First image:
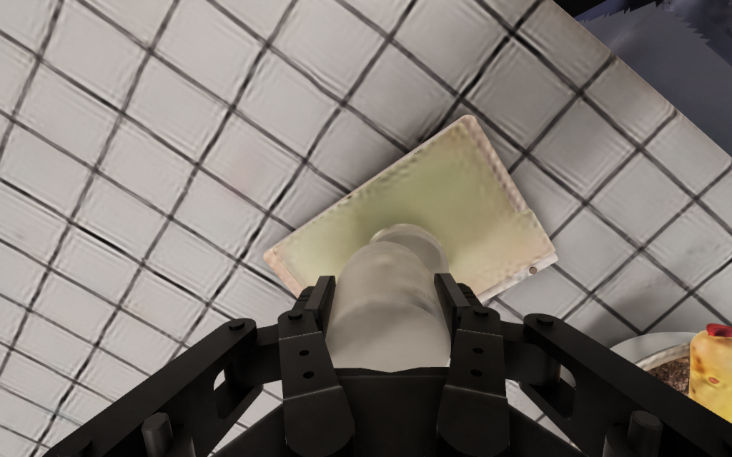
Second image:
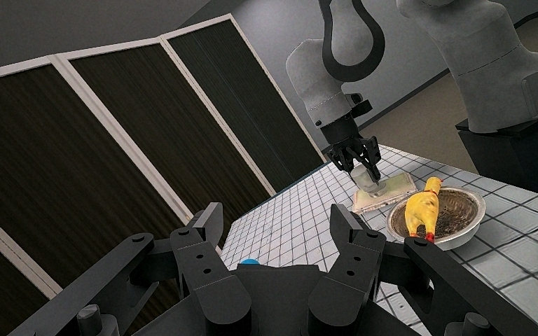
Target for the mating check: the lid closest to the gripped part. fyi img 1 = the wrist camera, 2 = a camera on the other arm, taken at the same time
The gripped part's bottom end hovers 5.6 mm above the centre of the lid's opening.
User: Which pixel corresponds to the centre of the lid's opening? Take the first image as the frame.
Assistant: (404, 271)

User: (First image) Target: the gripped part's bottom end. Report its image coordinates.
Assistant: (383, 277)

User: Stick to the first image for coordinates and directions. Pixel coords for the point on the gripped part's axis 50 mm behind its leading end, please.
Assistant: (387, 346)

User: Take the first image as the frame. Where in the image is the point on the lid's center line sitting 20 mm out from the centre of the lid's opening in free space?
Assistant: (408, 290)

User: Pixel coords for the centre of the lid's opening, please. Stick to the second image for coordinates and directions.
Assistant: (376, 187)

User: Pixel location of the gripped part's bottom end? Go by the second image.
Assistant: (370, 186)

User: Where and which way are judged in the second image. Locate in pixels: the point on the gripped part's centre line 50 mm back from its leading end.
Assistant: (359, 170)

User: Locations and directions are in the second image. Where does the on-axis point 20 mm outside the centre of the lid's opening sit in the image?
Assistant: (372, 180)

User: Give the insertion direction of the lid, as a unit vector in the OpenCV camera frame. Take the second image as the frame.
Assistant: [0.57, 0.80, 0.17]

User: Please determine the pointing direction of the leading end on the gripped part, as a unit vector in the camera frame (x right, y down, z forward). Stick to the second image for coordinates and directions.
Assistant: [0.62, 0.76, 0.20]

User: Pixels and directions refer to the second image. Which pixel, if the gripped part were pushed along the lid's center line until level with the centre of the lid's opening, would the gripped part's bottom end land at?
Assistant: (372, 187)

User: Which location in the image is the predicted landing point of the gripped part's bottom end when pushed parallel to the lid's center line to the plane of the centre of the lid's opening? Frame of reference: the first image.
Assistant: (383, 273)

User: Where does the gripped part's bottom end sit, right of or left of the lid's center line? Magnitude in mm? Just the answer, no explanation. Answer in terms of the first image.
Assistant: Left, 11 mm

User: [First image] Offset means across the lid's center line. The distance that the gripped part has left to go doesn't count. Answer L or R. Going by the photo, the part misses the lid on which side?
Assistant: L

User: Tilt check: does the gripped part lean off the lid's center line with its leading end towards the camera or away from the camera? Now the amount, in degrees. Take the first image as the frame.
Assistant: Towards, 5°
